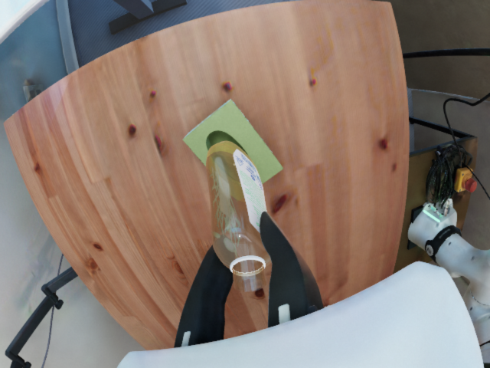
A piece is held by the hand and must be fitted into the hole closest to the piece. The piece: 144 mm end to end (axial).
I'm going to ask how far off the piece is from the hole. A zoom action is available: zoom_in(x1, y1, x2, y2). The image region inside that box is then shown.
zoom_in(110, 70, 360, 320)
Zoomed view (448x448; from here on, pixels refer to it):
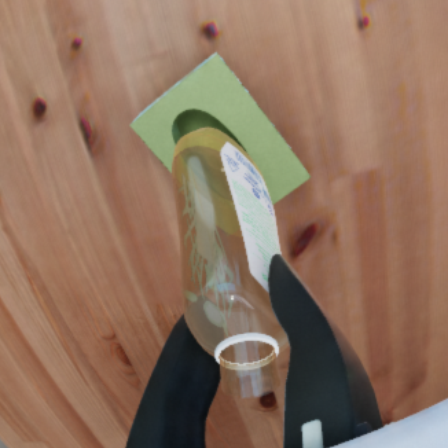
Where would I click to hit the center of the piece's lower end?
[222, 167]
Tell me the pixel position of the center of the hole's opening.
[216, 157]
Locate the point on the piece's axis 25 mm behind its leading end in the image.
[225, 192]
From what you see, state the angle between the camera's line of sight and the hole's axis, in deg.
16°
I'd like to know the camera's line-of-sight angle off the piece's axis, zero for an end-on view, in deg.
34°
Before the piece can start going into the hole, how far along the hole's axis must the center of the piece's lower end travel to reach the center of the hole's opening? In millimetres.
Unclear at this size: probably 11 to 40 mm. A closer look would help.
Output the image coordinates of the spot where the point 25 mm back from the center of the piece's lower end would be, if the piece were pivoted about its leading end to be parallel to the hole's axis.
[224, 181]
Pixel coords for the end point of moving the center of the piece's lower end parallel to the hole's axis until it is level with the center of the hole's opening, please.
[221, 154]
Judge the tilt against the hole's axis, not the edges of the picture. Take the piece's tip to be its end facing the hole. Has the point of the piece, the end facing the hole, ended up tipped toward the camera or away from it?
Toward the camera
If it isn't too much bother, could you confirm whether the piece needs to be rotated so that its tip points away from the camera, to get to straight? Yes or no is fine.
Yes
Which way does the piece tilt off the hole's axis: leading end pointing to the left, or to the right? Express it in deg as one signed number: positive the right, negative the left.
-1
